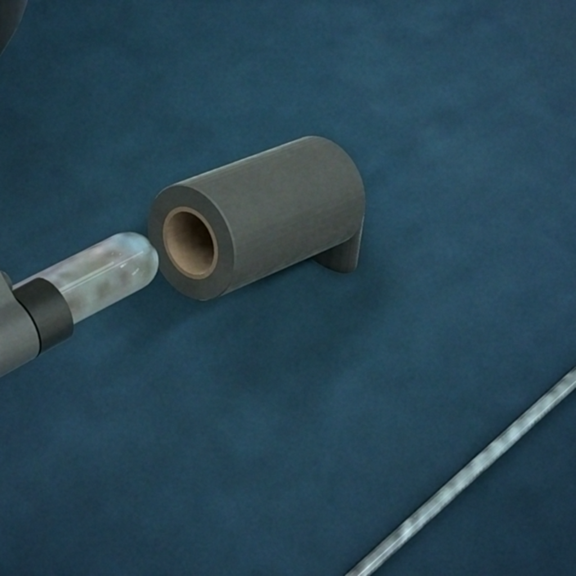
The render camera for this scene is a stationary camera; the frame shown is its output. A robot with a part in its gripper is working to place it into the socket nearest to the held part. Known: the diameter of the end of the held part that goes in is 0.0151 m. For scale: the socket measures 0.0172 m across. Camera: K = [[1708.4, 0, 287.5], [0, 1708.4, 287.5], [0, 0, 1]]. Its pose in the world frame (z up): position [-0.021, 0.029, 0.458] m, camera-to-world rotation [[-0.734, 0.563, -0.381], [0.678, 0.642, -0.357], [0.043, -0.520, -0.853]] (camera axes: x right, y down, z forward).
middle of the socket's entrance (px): [190, 243]
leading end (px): [150, 250]
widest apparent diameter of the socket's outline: 66 px
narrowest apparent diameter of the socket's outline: 44 px
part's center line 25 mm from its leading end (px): [75, 288]
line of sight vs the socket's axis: 48°
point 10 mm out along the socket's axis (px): [163, 253]
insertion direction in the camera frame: [0.65, -0.29, 0.70]
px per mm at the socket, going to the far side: 2.6
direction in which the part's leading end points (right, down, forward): [0.69, -0.39, 0.60]
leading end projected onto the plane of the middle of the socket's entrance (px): [183, 237]
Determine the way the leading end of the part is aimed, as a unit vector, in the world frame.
[-0.96, 0.00, -0.28]
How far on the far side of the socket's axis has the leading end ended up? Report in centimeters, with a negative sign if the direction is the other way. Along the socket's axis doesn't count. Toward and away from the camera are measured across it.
0.2
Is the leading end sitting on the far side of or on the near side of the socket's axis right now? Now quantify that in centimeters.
far side, 0.2 cm
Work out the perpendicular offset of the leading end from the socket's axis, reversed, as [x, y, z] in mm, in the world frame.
[0.0, 2.5, 0.1]
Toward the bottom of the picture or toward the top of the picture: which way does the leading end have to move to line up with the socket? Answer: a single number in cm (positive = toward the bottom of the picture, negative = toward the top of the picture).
0.2
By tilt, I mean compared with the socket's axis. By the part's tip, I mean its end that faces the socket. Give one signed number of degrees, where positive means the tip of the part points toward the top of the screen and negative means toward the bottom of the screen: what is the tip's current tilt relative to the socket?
5
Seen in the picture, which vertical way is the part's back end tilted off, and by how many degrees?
Down, 5°
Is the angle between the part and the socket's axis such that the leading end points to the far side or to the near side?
near side
